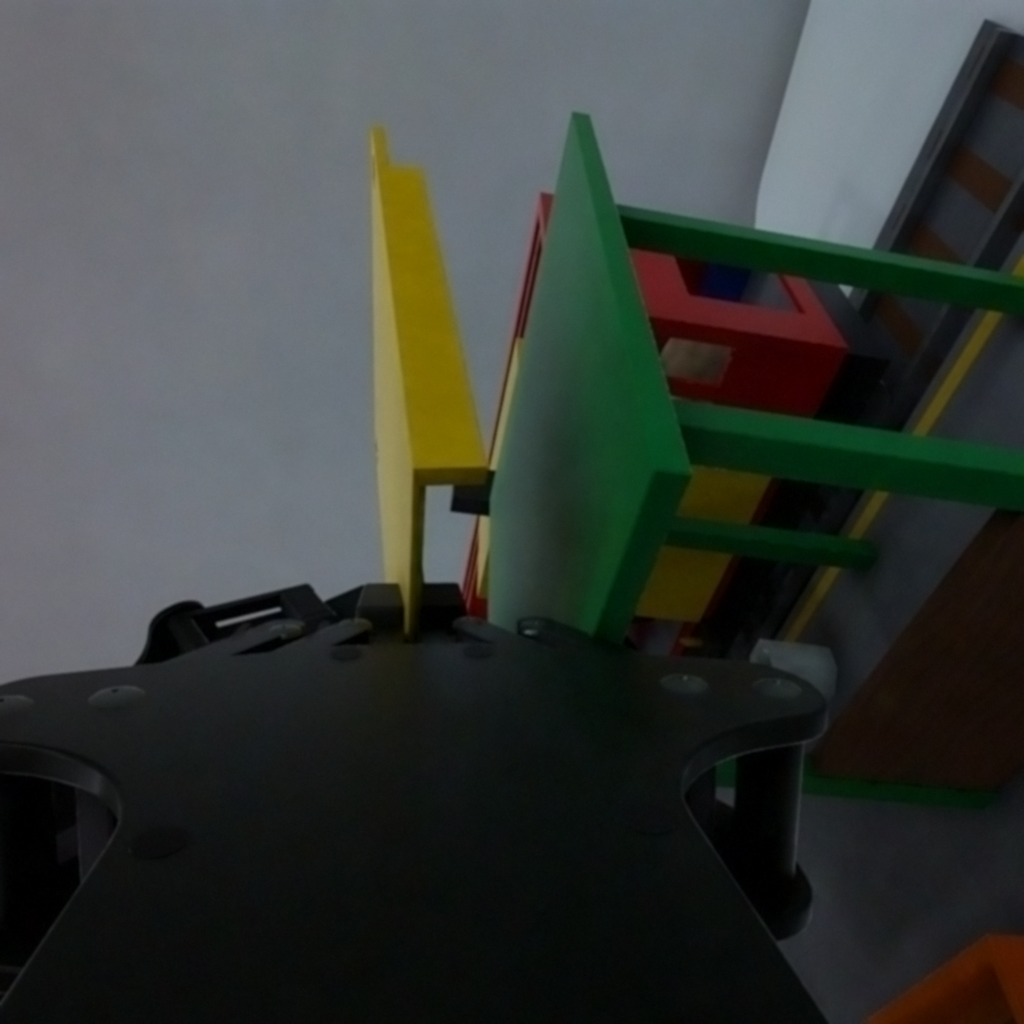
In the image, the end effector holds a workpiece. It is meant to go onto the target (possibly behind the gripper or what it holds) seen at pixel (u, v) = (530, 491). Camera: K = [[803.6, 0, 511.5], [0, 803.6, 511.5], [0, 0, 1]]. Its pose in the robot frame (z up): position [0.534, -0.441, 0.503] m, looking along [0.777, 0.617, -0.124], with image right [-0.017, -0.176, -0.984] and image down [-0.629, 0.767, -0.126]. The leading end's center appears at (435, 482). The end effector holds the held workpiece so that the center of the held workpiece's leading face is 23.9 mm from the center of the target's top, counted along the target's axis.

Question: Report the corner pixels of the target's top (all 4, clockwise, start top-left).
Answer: (572, 108), (656, 468), (482, 927), (489, 498)
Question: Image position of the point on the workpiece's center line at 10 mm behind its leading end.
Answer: (389, 484)
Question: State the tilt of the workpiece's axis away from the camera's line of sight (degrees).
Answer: 84.2 degrees
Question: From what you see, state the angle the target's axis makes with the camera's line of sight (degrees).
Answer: 81.8 degrees
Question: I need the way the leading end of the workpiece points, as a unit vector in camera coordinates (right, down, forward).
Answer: [0.98, -0.04, 0.19]
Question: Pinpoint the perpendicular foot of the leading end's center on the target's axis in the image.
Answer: (433, 478)
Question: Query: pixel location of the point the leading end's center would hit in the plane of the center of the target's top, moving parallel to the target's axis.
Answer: (543, 496)
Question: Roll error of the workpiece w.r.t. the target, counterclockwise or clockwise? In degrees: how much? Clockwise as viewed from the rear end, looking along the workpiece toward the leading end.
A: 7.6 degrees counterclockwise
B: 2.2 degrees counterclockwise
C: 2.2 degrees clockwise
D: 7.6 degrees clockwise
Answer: C
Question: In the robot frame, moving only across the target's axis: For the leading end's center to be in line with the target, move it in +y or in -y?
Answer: +y
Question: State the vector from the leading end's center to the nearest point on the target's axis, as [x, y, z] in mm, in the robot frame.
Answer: [18.0, 12.5, 0.0]
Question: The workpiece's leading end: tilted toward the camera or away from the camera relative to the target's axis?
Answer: Away
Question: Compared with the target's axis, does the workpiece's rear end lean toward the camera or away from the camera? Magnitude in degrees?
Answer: Toward, 4.4 degrees
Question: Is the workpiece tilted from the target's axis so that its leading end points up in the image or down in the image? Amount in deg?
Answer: Up, 9.3 degrees
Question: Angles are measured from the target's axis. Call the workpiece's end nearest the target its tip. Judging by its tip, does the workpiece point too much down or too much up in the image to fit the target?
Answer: up
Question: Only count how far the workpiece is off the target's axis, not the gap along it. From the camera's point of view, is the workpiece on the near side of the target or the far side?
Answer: The near side.
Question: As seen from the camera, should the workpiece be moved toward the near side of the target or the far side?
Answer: far
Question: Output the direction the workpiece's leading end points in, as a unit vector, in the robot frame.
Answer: [0.16, -0.08, -0.98]
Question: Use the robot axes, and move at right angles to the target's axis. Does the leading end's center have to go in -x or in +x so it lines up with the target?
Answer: +x
